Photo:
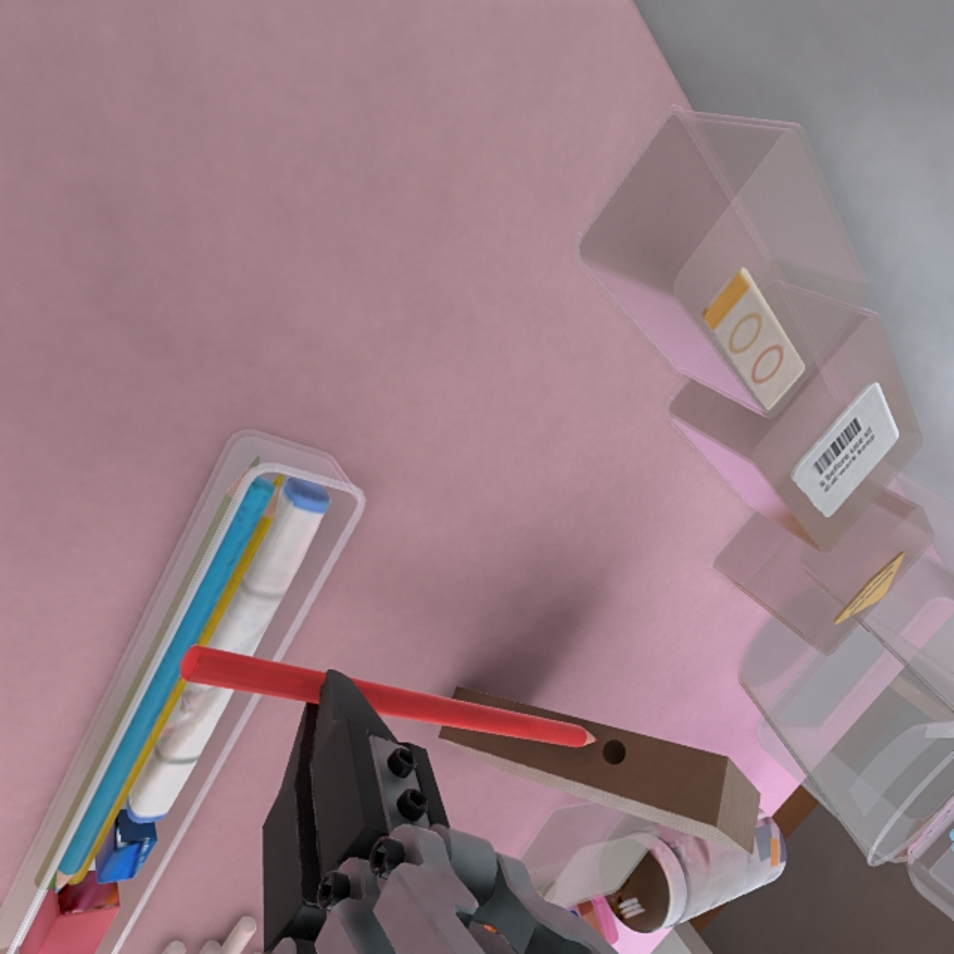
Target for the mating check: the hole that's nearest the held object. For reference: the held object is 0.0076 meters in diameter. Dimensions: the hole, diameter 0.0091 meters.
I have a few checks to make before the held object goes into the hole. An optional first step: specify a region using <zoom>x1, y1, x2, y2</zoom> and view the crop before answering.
<zoom>510, 660, 660, 810</zoom>
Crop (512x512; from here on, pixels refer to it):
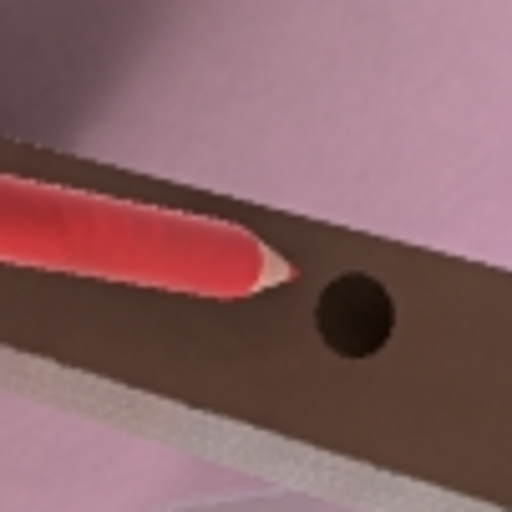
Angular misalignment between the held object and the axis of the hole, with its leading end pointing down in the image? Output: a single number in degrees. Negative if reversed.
-8
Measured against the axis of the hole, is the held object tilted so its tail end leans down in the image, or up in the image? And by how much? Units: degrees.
8 degrees down
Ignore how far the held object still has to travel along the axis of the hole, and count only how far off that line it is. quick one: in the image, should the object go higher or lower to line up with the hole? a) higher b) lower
b
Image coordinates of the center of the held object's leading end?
x=295, y=273
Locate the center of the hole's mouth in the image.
x=354, y=315
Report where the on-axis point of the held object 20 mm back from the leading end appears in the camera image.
x=198, y=254
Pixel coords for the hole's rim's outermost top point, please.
x=349, y=272
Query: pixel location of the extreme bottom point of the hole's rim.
x=360, y=359
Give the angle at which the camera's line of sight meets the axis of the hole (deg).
23
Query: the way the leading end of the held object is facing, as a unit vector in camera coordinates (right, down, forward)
[0.63, 0.36, 0.69]
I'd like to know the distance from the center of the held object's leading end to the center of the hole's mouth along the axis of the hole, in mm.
6.6
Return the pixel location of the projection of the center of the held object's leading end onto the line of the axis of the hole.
x=334, y=299
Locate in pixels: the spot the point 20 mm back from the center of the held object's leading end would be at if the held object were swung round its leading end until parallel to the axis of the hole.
x=227, y=221
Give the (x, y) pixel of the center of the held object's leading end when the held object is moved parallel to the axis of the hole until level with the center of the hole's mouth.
x=316, y=289
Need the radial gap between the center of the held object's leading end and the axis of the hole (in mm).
5.3
